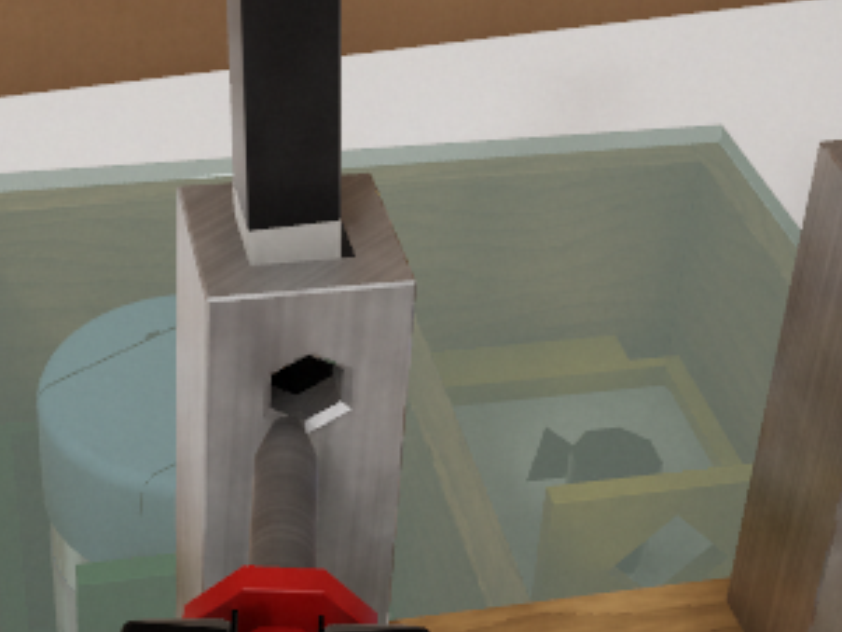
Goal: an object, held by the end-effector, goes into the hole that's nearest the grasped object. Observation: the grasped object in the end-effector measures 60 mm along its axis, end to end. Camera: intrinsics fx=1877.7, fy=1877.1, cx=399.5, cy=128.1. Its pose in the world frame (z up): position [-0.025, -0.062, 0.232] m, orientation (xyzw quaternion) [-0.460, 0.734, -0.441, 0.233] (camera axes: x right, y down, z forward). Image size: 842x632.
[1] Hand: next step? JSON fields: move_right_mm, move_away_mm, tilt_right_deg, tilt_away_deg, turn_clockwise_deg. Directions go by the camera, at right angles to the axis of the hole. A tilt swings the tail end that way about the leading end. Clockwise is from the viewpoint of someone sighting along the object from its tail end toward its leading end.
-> {"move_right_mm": 2.8, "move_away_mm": -2.7, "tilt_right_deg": 12, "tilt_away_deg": 3, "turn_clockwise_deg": 0}
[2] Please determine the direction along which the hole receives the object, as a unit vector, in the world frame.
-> [0.97, -0.25, 0.00]
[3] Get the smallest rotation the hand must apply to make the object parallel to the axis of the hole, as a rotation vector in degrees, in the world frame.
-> [0, 0, 12]
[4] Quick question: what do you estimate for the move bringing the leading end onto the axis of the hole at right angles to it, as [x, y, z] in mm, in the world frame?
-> [-0.5, -2.0, 3.3]
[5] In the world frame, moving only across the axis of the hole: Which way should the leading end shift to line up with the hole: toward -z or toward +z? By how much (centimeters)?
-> 0.33 cm +z
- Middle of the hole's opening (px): (307, 392)
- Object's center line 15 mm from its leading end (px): (283, 536)
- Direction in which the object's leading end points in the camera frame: [-0.03, -0.51, 0.86]
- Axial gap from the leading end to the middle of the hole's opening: 0.09 cm
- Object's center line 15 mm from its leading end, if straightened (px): (317, 534)
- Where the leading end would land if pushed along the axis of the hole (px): (285, 422)
